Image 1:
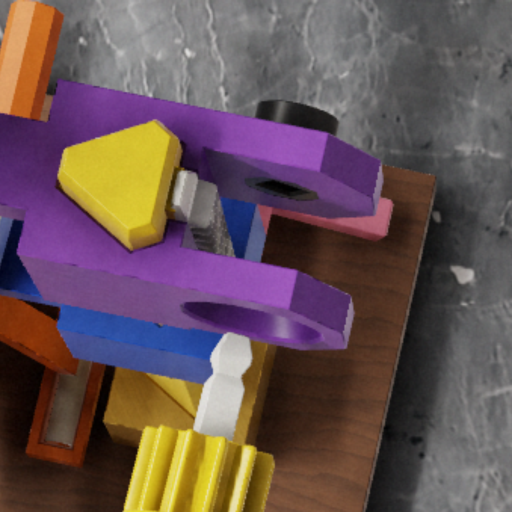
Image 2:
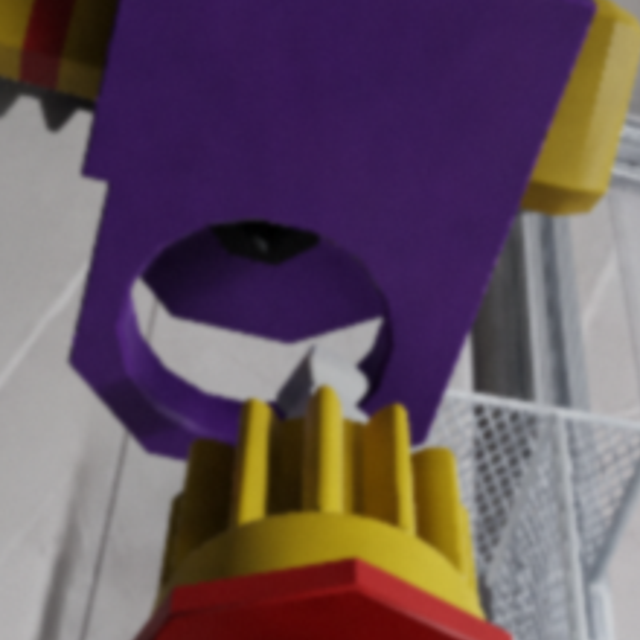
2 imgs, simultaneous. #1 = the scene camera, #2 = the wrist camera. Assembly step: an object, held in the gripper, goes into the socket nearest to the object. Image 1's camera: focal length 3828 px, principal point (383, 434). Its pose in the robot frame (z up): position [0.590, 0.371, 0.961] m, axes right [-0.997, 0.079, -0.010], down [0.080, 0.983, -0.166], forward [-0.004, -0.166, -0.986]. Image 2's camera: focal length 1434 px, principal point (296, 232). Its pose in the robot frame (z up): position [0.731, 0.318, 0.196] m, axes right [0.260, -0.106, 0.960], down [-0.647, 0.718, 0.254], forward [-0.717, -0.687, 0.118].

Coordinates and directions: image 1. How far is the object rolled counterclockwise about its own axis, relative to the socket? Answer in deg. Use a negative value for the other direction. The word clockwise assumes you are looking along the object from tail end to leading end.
+15

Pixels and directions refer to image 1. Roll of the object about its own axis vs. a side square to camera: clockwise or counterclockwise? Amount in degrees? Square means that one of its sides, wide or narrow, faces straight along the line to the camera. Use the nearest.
10 deg clockwise

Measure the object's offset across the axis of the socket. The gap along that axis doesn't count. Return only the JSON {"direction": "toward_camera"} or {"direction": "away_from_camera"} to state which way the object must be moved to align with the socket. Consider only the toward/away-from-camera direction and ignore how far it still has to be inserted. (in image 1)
{"direction": "away_from_camera"}

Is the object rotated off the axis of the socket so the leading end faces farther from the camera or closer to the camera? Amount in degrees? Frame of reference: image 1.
0 deg

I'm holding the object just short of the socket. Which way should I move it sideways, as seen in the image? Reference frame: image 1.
Right.

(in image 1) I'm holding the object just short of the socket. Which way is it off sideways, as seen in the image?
Left.

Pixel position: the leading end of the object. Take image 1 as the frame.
(237, 335)

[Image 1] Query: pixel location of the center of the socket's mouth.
(281, 188)

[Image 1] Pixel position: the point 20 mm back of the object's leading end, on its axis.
(213, 433)

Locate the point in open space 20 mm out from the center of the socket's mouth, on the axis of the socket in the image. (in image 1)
(260, 284)

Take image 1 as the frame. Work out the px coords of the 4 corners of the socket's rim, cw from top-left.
(256, 184), (273, 181), (307, 192), (289, 195)

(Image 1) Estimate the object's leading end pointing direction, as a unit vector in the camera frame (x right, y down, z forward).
[0.23, -0.96, 0.15]

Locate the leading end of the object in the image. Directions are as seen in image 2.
(322, 366)

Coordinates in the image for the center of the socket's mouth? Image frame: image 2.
(266, 210)

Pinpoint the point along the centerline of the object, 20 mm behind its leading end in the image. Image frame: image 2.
(319, 487)

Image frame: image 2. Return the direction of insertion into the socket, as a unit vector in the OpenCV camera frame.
[0.03, -0.50, 0.86]

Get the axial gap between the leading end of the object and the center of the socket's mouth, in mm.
33

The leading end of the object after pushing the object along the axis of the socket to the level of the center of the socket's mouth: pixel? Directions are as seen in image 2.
(325, 213)

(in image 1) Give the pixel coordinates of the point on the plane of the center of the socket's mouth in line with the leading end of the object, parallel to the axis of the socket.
(272, 178)

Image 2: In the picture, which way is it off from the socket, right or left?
right

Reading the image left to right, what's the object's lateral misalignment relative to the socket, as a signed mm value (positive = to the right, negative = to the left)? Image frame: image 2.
+7 mm

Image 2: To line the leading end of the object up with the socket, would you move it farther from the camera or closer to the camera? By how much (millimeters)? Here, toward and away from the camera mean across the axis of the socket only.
0 mm
